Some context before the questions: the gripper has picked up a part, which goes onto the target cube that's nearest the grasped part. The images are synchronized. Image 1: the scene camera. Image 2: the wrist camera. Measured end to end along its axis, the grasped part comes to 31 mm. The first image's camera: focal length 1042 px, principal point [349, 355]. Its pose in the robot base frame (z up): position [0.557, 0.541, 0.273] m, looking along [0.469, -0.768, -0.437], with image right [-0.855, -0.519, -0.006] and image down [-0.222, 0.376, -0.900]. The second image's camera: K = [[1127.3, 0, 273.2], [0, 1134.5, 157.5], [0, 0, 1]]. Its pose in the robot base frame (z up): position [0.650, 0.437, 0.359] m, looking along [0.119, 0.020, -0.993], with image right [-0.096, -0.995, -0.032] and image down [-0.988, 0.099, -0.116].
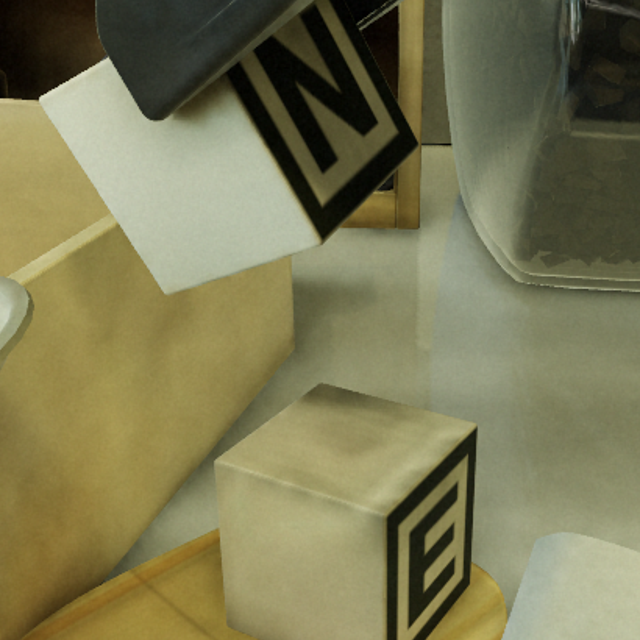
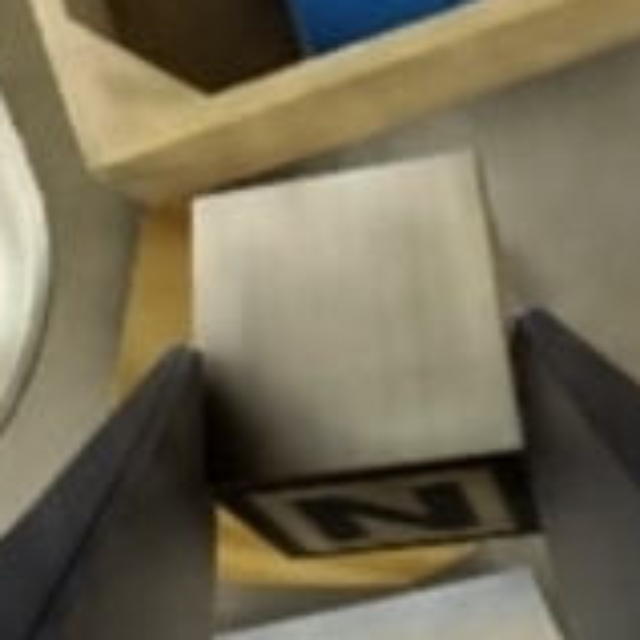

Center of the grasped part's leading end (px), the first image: [294, 221]
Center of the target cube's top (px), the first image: [349, 439]
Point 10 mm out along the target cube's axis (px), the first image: [348, 380]
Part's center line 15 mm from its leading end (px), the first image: [239, 125]
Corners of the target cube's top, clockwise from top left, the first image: [211, 457], [320, 378], [479, 422], [385, 516]
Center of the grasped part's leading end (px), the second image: [403, 415]
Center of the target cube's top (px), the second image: [399, 445]
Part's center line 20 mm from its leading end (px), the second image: [368, 351]
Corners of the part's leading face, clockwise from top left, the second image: [276, 314], [511, 277], [554, 534], [287, 563]
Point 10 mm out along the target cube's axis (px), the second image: [405, 455]
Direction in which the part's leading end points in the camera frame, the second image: [0.27, 0.50, 0.82]
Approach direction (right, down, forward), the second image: [0.03, 0.12, 0.99]
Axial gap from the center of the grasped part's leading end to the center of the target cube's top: 33.2 mm
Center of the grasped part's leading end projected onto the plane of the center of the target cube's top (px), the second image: [384, 390]
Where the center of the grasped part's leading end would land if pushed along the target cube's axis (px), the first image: [300, 430]
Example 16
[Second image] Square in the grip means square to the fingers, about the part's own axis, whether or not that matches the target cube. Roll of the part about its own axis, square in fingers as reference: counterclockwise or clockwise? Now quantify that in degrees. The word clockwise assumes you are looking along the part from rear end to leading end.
1° clockwise
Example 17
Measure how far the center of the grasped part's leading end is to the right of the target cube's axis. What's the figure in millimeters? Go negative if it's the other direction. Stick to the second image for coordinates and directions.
-2.0
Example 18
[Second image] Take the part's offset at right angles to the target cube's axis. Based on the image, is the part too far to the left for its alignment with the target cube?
Yes
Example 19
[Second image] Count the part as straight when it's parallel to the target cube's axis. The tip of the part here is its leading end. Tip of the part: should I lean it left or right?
Left.
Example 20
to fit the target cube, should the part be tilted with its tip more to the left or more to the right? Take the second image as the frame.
left
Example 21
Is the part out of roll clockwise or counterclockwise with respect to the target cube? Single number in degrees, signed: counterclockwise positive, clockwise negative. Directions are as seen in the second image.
+1
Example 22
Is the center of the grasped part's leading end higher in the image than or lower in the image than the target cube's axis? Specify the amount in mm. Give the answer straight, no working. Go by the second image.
7.7 mm higher
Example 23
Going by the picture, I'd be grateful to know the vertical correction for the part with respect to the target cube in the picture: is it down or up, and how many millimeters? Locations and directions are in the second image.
Down, 7.7 mm
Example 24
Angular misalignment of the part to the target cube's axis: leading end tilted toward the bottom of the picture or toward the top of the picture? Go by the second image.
Down
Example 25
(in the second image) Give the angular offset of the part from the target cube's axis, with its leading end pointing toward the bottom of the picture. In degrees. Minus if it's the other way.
+24
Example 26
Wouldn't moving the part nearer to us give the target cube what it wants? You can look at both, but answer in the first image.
Yes
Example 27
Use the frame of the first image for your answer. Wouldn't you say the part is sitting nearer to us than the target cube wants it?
No
